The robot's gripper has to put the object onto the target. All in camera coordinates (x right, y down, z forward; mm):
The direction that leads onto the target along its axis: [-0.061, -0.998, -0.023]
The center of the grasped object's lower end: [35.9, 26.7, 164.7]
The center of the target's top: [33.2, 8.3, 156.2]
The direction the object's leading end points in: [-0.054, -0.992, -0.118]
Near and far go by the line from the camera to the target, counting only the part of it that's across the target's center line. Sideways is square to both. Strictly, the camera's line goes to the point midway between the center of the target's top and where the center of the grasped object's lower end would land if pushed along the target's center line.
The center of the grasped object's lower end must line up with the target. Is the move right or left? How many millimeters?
0.0 mm

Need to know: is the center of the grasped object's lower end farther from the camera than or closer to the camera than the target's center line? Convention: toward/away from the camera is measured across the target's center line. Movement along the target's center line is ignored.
farther

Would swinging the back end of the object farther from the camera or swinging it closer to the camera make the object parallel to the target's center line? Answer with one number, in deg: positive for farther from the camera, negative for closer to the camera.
-5

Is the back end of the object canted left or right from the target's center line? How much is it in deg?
1 degree left
